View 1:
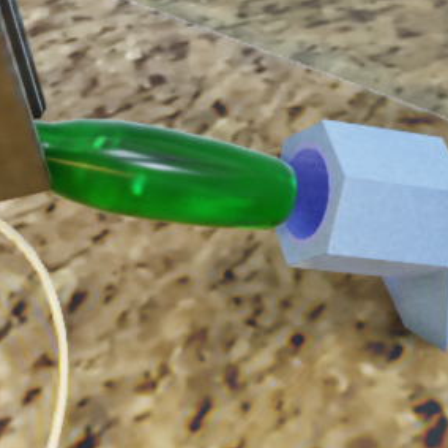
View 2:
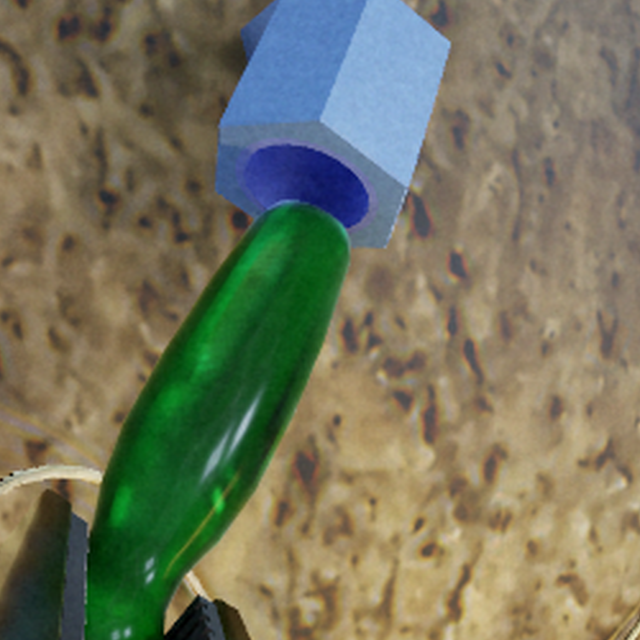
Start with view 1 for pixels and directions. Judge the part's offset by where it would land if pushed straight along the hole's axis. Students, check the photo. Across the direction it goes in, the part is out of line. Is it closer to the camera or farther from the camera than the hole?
Closer
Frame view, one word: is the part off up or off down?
down
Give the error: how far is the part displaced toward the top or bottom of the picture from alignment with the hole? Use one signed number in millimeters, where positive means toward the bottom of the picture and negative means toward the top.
+1 mm
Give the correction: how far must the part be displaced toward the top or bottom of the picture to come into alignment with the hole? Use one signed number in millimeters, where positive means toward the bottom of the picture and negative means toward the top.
-1 mm
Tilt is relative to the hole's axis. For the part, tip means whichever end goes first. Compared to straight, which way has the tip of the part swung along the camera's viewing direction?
Toward the camera
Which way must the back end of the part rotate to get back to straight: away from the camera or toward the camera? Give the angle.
Toward the camera, 5°
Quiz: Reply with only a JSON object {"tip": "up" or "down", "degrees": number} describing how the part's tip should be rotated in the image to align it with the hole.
{"tip": "up", "degrees": 3}
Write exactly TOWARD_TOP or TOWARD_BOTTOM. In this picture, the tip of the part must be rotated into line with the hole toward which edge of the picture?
TOWARD_TOP
